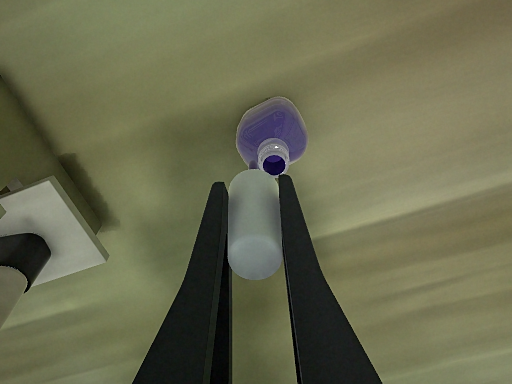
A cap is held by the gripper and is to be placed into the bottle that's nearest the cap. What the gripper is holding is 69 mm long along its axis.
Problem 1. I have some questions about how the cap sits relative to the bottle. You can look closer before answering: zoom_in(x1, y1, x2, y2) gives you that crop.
zoom_in(180, 130, 290, 240)
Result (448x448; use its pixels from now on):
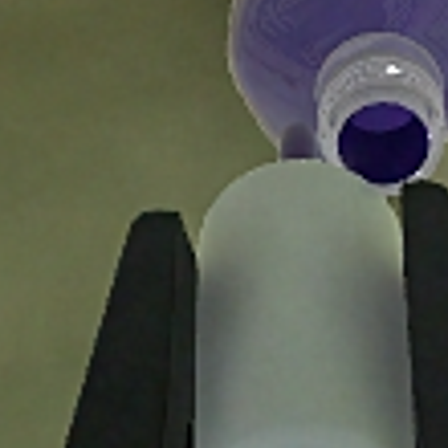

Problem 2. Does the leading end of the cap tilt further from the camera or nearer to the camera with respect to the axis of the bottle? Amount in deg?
further, 5°

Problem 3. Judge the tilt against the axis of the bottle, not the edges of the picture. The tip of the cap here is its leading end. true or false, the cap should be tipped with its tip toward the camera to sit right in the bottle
true

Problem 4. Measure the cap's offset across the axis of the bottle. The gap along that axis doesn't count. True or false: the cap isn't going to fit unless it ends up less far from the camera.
False

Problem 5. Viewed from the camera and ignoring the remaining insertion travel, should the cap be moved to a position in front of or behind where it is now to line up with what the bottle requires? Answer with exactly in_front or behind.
behind

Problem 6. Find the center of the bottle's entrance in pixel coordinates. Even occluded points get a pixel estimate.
[383, 144]

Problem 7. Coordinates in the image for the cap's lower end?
[298, 137]

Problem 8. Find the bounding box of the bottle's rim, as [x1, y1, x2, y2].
[338, 103, 428, 185]

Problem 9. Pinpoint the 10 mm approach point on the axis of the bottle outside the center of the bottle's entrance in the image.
[387, 190]

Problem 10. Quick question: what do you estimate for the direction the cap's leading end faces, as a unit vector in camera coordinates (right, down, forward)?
[-0.01, -0.41, 0.91]

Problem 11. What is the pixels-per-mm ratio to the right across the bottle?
10.0

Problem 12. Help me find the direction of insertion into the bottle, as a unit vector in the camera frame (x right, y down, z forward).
[0.00, -0.49, 0.87]

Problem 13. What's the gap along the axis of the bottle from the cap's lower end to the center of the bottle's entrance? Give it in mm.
3 mm

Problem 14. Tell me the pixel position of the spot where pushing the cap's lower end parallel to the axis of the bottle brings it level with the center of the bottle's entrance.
[298, 125]
